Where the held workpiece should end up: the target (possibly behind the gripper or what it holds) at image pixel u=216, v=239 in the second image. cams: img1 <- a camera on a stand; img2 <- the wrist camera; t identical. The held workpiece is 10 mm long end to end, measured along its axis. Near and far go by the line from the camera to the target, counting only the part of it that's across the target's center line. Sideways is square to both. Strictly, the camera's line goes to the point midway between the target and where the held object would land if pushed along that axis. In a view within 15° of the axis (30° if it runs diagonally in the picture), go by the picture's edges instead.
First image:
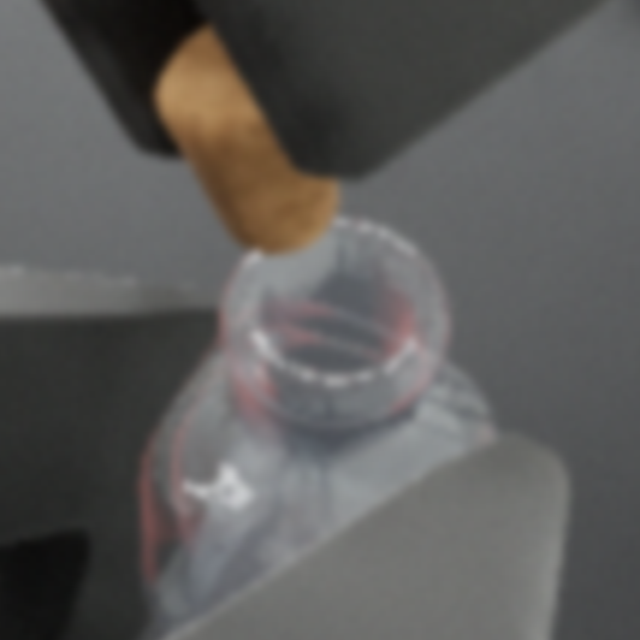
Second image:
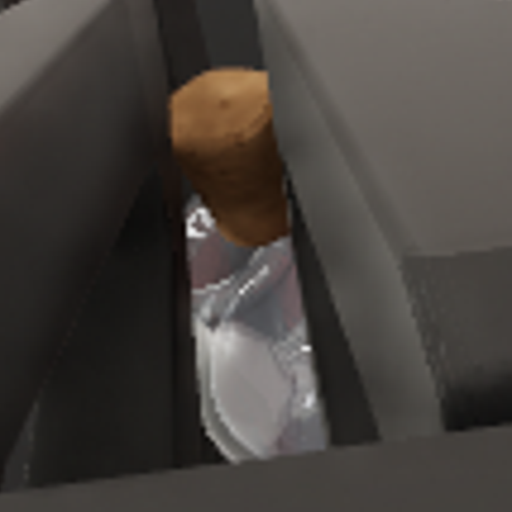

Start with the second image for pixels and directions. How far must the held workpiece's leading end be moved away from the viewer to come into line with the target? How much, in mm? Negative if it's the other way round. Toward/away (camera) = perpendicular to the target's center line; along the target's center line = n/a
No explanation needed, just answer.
+3.3
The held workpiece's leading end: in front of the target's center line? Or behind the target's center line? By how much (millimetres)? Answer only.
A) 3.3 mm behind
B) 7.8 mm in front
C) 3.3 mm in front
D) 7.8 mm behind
C
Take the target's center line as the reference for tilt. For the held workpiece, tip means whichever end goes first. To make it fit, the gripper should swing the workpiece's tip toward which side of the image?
Right
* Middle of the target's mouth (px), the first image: (337, 302)
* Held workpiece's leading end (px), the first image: (283, 219)
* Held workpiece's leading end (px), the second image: (265, 223)
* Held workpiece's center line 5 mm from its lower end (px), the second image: (241, 164)
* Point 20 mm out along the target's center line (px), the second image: (44, 31)
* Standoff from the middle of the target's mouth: 1.1 mm
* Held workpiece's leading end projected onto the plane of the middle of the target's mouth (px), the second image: (274, 235)
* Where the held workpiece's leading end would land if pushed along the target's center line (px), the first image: (282, 235)
